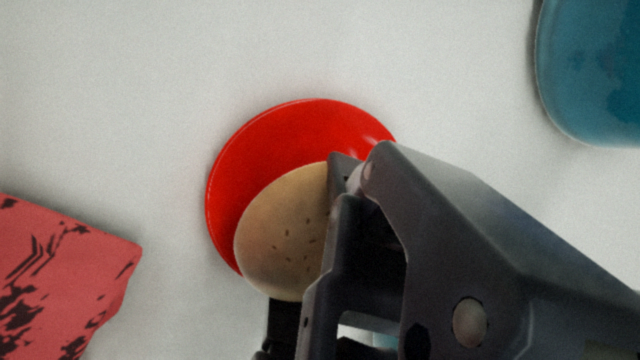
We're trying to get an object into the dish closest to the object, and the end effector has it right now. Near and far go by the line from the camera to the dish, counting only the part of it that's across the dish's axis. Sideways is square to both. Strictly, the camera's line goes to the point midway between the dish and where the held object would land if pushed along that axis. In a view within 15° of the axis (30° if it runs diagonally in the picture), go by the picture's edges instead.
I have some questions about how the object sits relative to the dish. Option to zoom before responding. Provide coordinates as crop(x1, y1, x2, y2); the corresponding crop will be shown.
crop(160, 0, 500, 340)
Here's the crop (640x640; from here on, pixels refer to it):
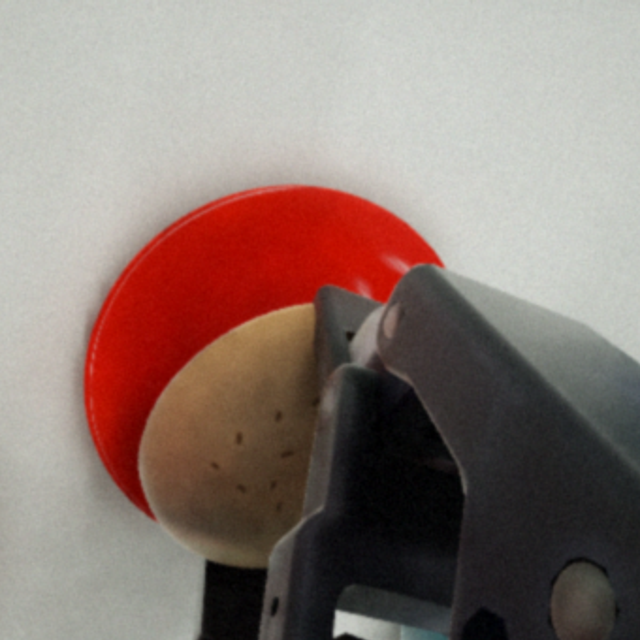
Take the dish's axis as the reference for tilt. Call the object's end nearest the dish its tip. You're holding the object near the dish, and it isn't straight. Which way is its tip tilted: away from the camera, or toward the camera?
toward
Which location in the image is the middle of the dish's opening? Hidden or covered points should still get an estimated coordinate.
(284, 387)
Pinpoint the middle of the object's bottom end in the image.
(285, 421)
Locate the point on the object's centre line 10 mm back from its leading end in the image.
(301, 452)
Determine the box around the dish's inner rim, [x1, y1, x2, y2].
[108, 217, 439, 534]
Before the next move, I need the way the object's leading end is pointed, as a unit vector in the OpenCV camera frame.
[-0.37, -0.57, 0.73]
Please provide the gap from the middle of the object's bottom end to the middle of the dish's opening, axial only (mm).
16 mm
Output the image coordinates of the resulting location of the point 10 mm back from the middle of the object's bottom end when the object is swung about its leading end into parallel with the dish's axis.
(296, 441)
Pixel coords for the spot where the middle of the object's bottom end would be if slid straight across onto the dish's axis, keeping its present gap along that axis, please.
(300, 414)
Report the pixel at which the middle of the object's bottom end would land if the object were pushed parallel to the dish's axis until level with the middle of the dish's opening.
(270, 394)
